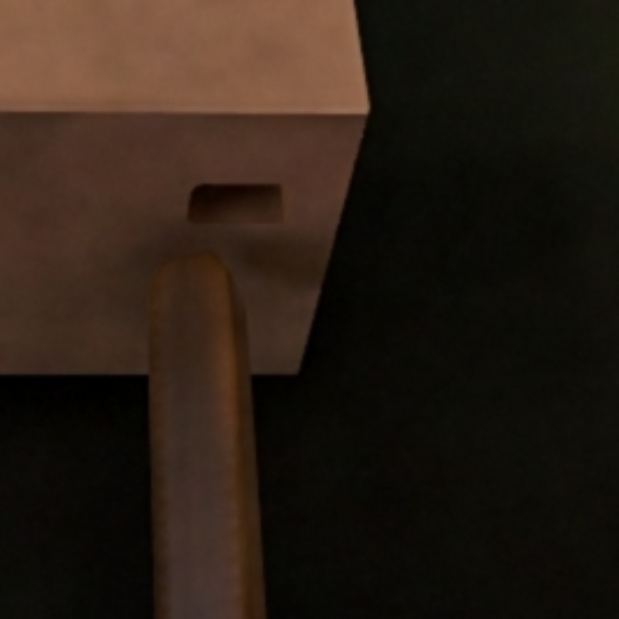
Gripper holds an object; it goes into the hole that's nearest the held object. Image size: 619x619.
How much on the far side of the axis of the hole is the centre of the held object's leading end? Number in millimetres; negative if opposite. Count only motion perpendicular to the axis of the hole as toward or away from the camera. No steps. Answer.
5.8

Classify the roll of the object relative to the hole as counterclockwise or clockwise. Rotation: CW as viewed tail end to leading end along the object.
counterclockwise

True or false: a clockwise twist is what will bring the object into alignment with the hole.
True

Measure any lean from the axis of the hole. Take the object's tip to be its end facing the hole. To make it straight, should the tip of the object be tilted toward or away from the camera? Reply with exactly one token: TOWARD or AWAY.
AWAY

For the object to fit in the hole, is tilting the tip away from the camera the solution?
Yes

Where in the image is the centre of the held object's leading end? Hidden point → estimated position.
[194, 262]

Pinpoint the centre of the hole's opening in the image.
[240, 204]

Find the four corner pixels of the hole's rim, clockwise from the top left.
[190, 183], [297, 184], [288, 223], [186, 223]

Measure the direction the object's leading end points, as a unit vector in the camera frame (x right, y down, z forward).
[-0.03, -0.82, 0.57]

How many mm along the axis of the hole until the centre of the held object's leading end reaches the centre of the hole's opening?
3.7 mm

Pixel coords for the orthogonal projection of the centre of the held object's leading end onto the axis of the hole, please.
[242, 232]

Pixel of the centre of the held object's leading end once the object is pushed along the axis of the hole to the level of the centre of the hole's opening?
[193, 233]

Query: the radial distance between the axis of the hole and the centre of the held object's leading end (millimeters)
8.1

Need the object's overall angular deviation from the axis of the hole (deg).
5
